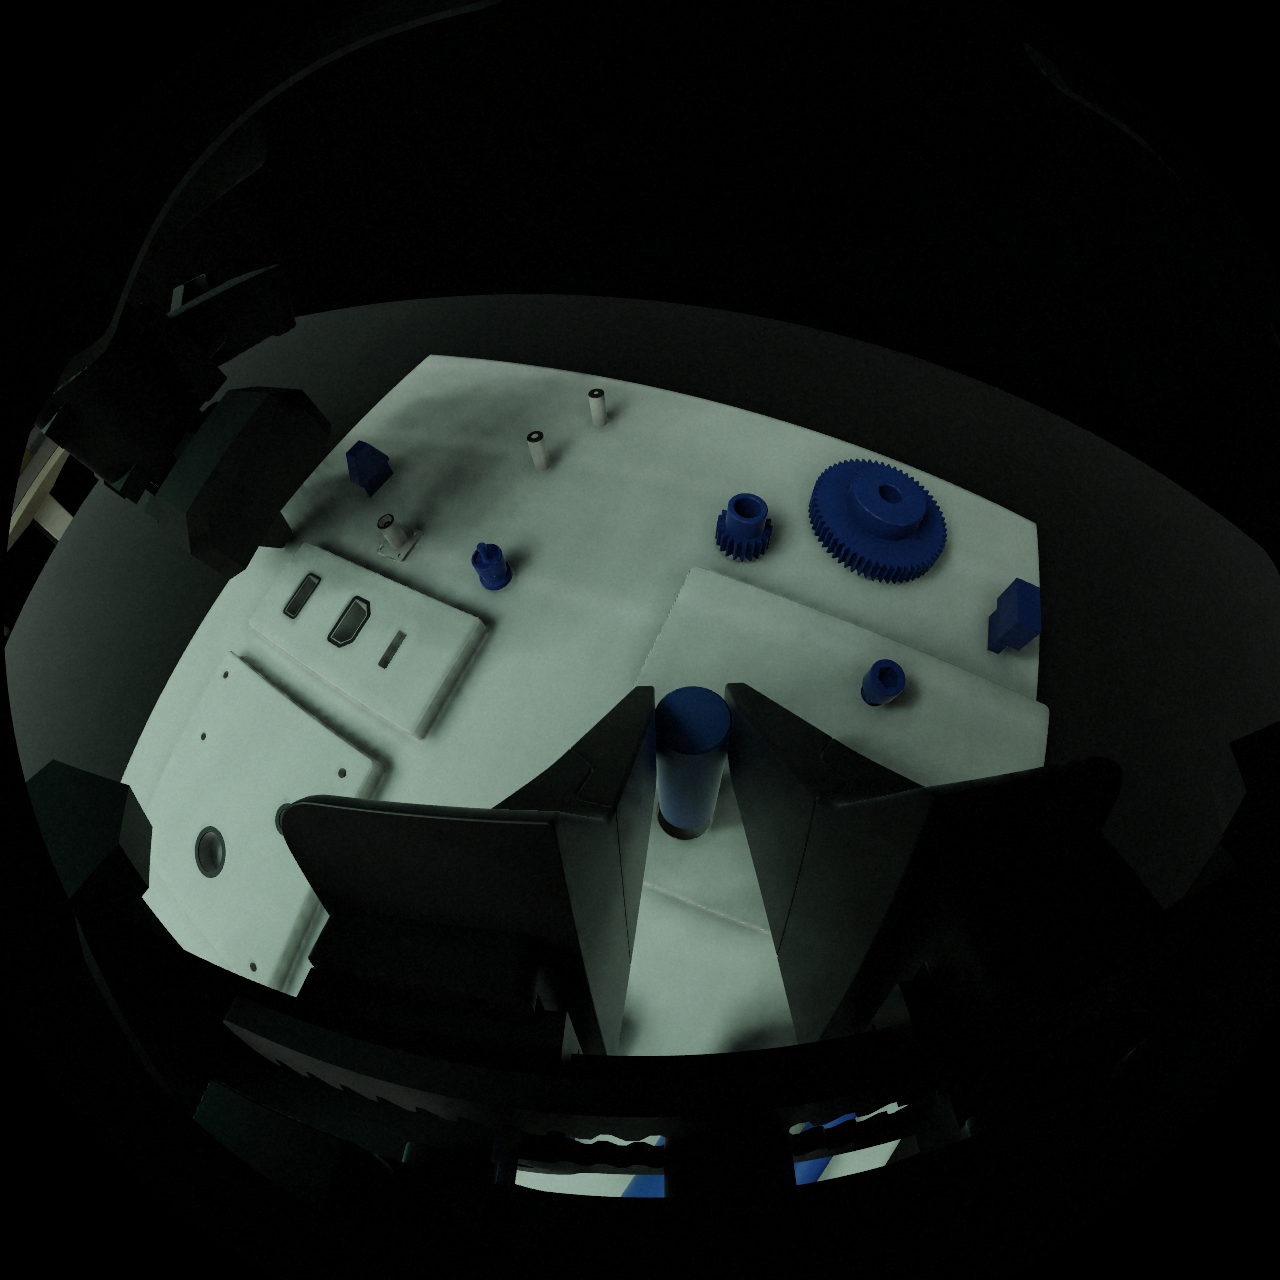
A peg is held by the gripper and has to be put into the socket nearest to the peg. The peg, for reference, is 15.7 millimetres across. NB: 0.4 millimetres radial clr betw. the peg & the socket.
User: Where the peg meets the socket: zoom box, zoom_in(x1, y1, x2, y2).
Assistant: zoom_in(590, 670, 790, 870)
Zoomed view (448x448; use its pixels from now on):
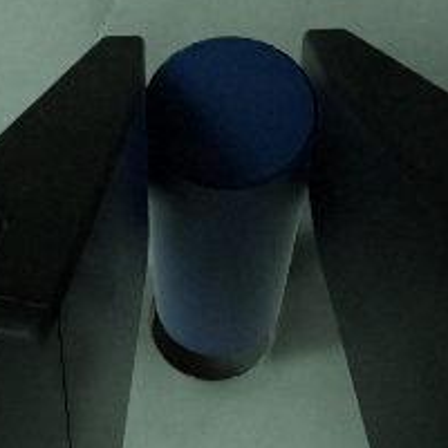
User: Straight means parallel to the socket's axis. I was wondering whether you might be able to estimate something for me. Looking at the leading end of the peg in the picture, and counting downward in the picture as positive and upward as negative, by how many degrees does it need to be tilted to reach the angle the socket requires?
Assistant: -12°
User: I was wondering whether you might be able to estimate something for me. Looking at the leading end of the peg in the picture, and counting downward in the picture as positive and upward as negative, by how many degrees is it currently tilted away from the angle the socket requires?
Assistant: +12°
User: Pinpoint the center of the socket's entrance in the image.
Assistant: [214, 317]
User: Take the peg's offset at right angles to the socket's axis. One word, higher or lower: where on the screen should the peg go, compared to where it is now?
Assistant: lower
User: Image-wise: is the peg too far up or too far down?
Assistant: Too far up
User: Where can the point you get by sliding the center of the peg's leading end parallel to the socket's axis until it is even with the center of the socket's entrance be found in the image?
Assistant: [216, 306]
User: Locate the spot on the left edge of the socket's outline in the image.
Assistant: [150, 318]
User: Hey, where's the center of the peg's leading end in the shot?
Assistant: [218, 298]
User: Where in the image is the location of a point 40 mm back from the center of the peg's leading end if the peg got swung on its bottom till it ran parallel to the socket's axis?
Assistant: [234, 239]
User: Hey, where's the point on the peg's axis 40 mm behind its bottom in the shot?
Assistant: [228, 154]
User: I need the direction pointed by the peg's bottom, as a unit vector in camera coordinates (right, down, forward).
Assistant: [0.06, 0.62, 0.78]
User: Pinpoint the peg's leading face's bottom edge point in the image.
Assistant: [220, 357]
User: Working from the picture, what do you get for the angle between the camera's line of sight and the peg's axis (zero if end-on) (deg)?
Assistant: 20°
